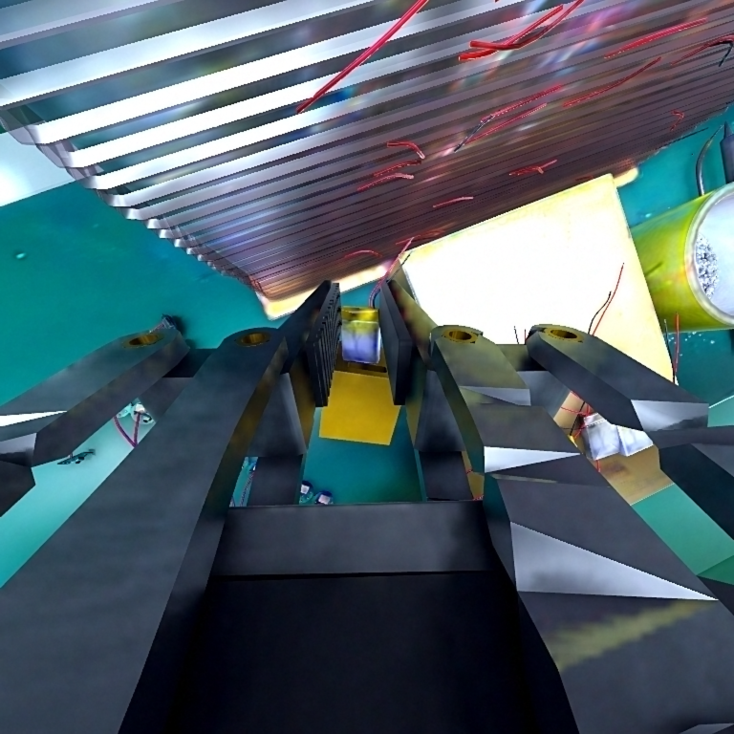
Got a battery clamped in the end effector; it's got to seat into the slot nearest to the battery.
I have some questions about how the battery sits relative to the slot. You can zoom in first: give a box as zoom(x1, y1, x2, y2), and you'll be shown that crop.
zoom(260, 230, 450, 420)
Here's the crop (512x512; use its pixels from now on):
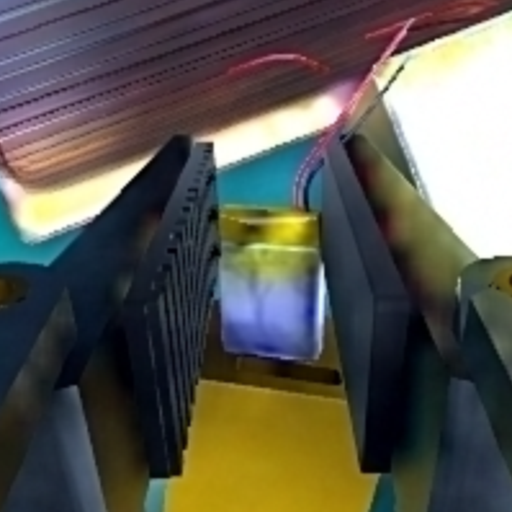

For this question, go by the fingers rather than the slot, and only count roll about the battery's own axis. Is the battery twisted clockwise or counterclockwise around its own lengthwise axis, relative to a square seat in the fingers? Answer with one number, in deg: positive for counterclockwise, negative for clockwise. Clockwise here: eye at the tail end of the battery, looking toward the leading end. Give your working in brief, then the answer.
Across its leading end, its midline runs from (226, 347) to (320, 357)
Square in the fingers, that would run from (223, 353) to (321, 351)
So it's rolled about 15° clockwise
Answer: -15

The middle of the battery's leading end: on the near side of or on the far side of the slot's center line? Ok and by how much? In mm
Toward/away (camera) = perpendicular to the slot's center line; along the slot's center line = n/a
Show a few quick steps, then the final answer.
Leading end at (272, 352), slot at (289, 370)
Gap along the axis ≈ 1.7 mm
Pushed straight in, it lands at (271, 359)
Its miss has a component of 7.0 px to the far side
Scale that way ≈ 2.19 px/mm
Offset = 7.0 / 2.19 = 3.2 mm
Answer: Far side, 3.2 mm

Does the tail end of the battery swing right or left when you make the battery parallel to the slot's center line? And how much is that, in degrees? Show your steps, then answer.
Leading end at (272, 352)
50 mm back along its center line: (267, 80)
If it were straight, that would be at (320, 85)
The difference has a component of 52.3 px left
At about 6.03 px/mm, that's 52.3 / 6.03 = 8.7 mm
Its tail end leans asin(8.7 / 50) = 10° that way, so its leading end points right
Answer: Right, 10°

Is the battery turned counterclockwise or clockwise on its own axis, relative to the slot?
Clockwise

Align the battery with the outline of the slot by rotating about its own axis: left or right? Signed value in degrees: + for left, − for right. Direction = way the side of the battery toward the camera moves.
-14

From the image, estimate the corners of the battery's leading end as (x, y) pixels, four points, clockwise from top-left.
(230, 342), (322, 351), (317, 363), (222, 353)

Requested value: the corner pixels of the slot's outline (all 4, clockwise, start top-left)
(237, 354), (339, 369), (342, 386), (234, 370)

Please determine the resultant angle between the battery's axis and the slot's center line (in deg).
10°
